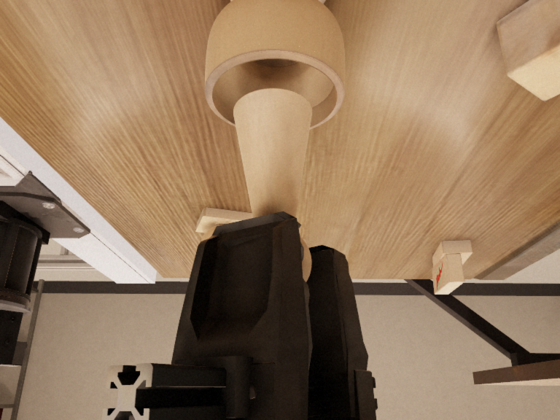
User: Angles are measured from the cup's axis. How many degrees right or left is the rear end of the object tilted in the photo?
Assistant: 2° right.

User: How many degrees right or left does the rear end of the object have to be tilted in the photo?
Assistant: 2° left.

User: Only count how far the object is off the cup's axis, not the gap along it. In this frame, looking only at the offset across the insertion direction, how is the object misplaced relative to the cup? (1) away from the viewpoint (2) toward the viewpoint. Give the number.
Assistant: 2

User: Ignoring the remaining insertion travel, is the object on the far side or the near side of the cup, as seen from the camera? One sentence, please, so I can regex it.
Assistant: It is on the near side.
